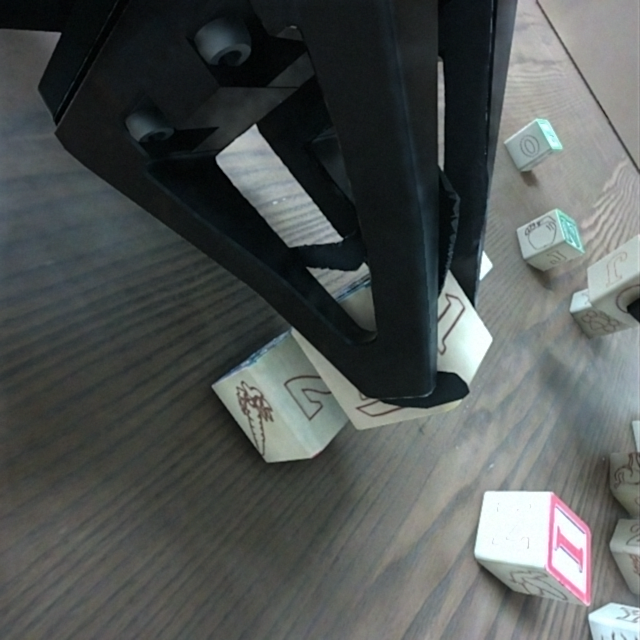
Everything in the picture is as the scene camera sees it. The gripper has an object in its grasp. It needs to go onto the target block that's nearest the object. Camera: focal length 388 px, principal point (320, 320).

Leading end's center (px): (350, 351)
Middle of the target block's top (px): (317, 379)
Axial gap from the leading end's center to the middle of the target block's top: 11 mm

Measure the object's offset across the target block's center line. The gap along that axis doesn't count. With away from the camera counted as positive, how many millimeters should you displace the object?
-5 mm

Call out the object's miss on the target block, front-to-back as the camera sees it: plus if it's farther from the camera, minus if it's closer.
+5 mm
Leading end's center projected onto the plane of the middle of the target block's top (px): (326, 362)
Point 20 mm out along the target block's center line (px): (363, 361)

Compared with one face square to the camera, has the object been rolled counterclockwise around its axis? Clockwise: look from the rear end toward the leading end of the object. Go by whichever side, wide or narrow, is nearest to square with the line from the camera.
Yes

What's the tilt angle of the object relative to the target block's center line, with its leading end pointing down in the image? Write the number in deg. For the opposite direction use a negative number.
0
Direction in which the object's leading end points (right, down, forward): [-0.61, 0.35, 0.71]
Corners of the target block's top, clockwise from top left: (250, 362), (317, 312), (373, 392), (318, 456)
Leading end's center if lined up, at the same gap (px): (341, 370)
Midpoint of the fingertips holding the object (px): (427, 356)

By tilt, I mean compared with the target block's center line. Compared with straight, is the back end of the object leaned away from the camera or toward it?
Away from the camera

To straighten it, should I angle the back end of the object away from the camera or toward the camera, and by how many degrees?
Toward the camera, 4 degrees
